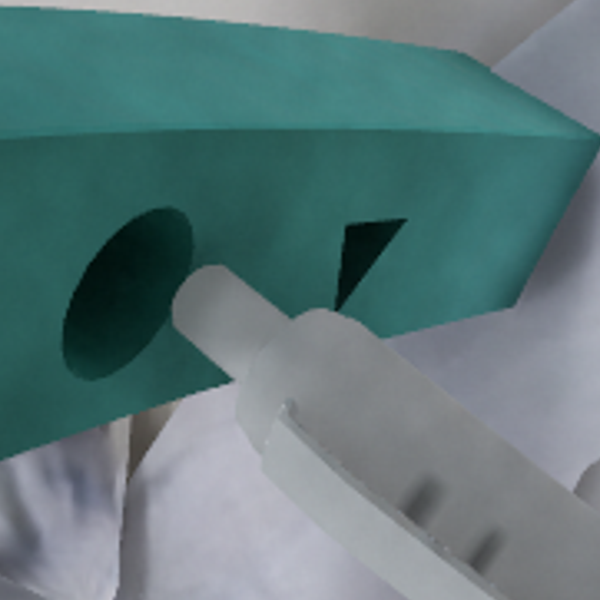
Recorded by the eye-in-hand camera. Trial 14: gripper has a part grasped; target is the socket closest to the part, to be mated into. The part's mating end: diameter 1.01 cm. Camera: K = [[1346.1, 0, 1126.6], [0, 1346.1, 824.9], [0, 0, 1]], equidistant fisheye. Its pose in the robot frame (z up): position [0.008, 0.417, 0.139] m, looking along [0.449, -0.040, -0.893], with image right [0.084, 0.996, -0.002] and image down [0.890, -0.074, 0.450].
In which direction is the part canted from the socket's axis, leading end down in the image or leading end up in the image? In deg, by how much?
up, 5.3 degrees

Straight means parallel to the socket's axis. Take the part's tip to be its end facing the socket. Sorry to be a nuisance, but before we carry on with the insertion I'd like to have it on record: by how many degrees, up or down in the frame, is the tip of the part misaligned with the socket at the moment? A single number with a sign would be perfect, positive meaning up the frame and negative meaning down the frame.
+5.3°

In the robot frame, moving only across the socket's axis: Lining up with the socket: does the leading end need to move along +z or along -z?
+z

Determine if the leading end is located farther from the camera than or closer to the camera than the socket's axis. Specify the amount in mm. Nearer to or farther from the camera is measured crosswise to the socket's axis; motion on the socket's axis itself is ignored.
farther, 5.9 mm

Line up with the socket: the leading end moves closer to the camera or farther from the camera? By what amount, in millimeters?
closer, 5.9 mm

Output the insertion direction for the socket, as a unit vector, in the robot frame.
[-0.65, -0.76, 0.00]

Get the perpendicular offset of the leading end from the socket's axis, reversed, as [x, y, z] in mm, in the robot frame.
[-0.3, 0.3, 6.3]

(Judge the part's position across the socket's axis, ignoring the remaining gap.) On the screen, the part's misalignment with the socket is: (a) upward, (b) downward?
(a) upward

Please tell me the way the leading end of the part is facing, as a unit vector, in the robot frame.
[-0.72, -0.70, -0.02]
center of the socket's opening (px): [129, 294]
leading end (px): [193, 292]
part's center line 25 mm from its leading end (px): [463, 512]
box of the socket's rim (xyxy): [61, 206, 193, 380]
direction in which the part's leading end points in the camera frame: [-0.76, -0.59, -0.28]
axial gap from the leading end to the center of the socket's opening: 0.7 mm
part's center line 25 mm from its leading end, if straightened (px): [483, 479]
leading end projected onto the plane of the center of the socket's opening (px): [187, 287]
